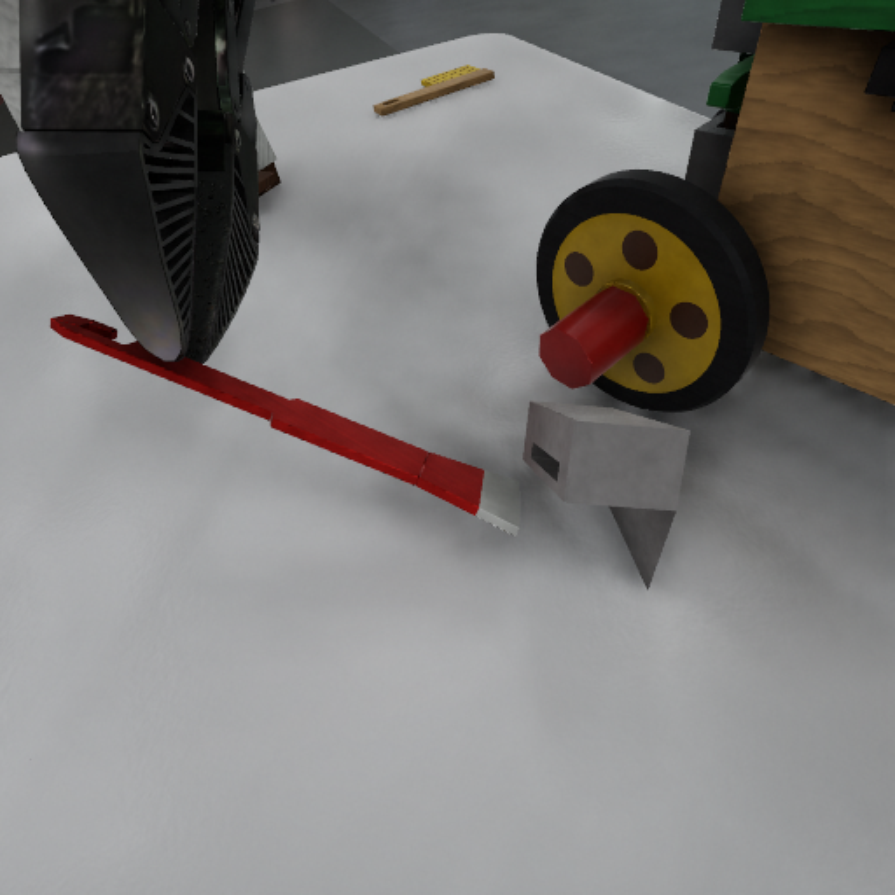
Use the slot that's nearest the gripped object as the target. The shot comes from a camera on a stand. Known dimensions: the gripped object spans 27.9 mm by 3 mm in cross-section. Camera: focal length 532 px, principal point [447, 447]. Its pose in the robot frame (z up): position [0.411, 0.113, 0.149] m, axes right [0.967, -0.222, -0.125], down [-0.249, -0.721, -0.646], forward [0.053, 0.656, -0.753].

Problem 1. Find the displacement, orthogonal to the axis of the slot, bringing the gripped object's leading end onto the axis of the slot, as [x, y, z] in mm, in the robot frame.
[4.9, 0.4, 19.7]

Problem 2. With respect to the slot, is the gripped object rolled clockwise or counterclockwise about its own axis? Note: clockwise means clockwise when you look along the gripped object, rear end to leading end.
clockwise

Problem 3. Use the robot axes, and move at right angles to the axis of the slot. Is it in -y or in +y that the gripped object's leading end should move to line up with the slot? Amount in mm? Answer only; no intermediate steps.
0.4 mm +y

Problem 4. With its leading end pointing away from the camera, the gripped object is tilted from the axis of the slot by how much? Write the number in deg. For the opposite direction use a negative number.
-0.8

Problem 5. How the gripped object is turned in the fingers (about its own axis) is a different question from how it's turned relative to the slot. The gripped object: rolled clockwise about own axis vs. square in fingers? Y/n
yes

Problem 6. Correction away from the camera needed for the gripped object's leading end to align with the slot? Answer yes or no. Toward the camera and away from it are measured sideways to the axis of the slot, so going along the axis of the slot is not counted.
no

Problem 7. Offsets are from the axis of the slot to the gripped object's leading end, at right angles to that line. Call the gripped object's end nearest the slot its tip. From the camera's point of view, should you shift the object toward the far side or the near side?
The near side

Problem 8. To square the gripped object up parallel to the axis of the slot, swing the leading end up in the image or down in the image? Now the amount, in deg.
17.7° up

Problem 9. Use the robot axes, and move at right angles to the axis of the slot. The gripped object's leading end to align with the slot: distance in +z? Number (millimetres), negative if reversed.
+19.7
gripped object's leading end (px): [518, 506]
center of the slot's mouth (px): [543, 460]
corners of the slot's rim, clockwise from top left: [532, 441], [559, 462], [557, 482], [530, 457]
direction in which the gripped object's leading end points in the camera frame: [0.92, 0.38, 0.04]
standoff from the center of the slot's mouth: 2.7 mm
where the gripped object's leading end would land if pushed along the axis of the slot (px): [527, 507]
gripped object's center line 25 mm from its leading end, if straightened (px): [432, 500]
